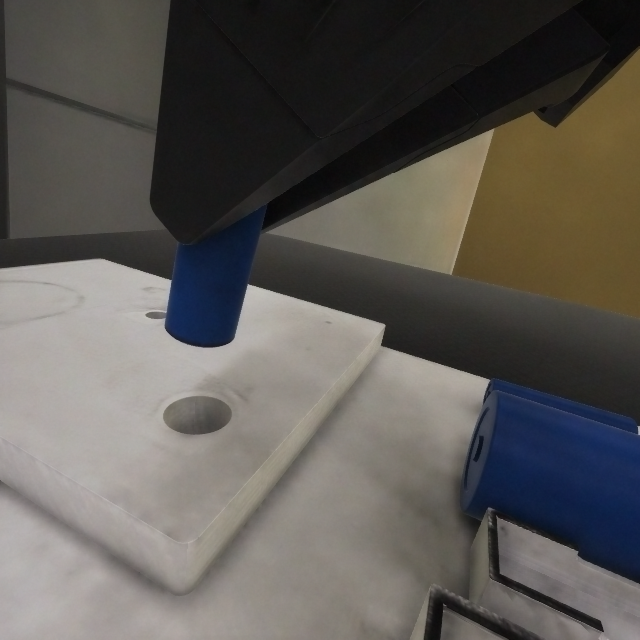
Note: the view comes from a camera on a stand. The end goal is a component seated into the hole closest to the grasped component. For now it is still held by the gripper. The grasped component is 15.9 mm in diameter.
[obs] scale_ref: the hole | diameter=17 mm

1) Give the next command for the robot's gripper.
Tilt the component's upper end 7° left and 5° away from the camera, pivoting on its leading end. Shift the component 0.8 mm right and 3.5 mm away from the camera. Then slide it straight in.
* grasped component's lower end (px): (200, 330)
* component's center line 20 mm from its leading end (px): (217, 250)
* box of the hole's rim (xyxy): [163, 395, 231, 433]
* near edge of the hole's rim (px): (197, 434)
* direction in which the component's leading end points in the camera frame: [-0.30, 0.88, 0.37]
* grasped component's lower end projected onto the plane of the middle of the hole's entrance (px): (194, 421)
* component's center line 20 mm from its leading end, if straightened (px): (206, 246)
